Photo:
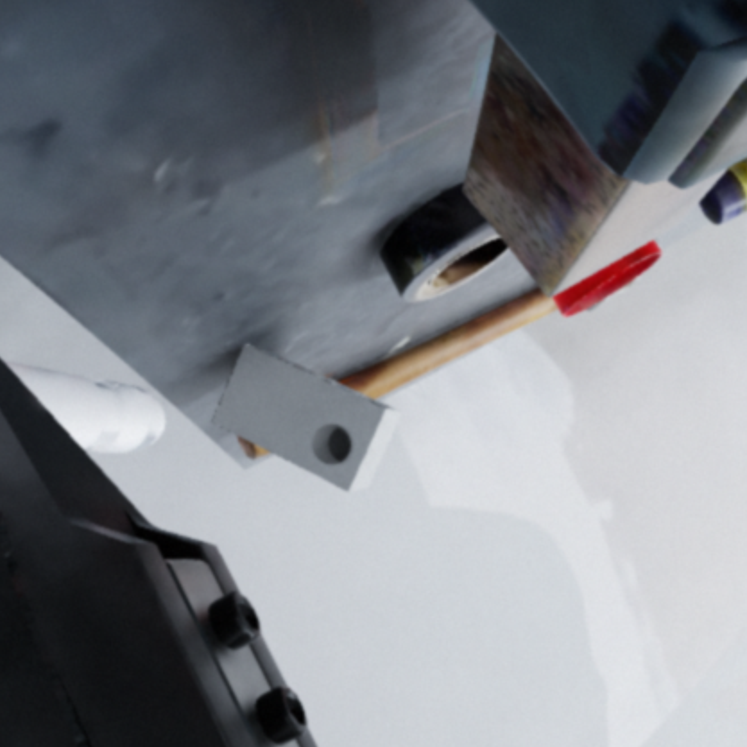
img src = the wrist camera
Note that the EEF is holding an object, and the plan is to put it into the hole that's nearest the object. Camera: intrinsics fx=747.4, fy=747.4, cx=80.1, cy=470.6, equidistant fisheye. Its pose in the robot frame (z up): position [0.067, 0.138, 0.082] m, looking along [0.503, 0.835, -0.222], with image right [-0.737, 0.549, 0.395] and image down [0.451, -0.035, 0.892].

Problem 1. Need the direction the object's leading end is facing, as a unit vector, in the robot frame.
[0.10, 0.99, -0.03]
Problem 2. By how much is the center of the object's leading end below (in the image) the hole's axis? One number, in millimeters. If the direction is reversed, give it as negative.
-5.0
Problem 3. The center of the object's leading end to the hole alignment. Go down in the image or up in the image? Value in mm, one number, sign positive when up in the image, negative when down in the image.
-5.0
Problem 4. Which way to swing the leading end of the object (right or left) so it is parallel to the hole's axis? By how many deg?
Right, 6°
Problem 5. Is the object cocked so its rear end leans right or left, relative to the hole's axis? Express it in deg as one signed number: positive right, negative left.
6
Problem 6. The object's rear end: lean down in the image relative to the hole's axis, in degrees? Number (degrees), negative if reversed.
-1
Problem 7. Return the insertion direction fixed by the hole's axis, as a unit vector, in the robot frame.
[0.00, 1.00, 0.00]
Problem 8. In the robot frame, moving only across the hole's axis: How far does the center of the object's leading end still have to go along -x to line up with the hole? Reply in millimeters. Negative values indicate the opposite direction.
-2.0
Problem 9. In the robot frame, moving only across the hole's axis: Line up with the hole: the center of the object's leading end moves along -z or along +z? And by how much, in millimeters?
+z, 4.6 mm
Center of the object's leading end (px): x=144, y=421
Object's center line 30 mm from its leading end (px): x=70, y=413
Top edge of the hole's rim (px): x=331, y=423
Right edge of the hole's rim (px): x=351, y=444
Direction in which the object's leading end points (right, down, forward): [0.46, -0.02, 0.89]
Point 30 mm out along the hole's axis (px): x=309, y=444
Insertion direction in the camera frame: [0.55, -0.04, 0.84]
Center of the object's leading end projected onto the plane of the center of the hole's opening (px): x=330, y=430
